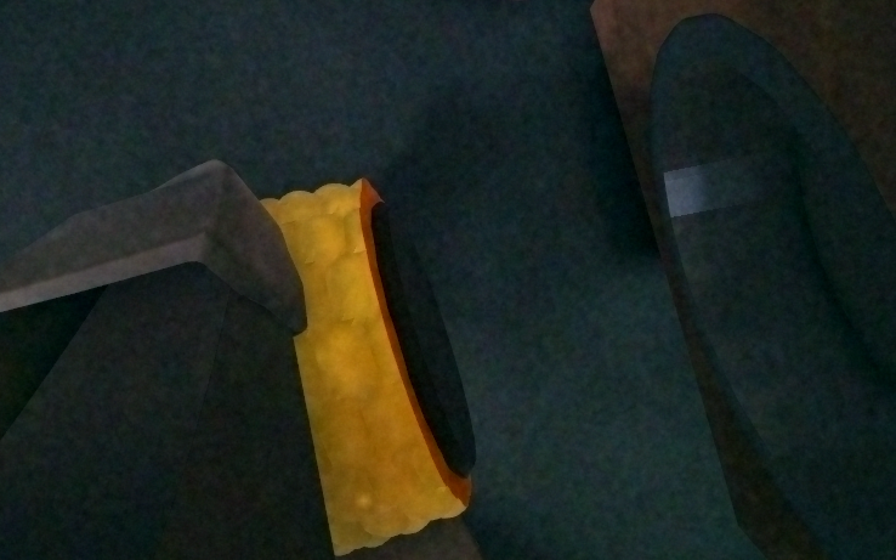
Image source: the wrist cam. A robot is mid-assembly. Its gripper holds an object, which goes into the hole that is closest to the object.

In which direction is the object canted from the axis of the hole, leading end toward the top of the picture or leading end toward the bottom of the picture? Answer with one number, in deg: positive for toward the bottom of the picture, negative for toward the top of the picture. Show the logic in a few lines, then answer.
Leading end at (432, 327)
10 mm back along its center line: (343, 351)
If it were straight, that would be at (340, 342)
The difference has a component of 9.6 px toward the bottom of the picture
At about 9.6 px/mm, that's 9.6 / 9.6 = 1.0 mm
Its tail end leans asin(1.0 / 10) = 6° that way, so its leading end points toward the top of the picture
Final answer: -6

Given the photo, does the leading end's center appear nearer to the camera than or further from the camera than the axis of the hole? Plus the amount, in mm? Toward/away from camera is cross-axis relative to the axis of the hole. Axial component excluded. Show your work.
Leading end at (432, 327), hole at (751, 278)
Gap along the axis ≈ 27.1 mm
Pushed straight in, it lands at (726, 280)
Its miss has a component of 23.9 px further from the camera
Scale that way ≈ 3.98 px/mm
Offset = 23.9 / 3.98 = 6.0 mm
Final answer: Further, 6.0 mm
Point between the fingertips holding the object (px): (293, 309)
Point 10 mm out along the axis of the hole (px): (621, 299)
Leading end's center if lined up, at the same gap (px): (427, 330)
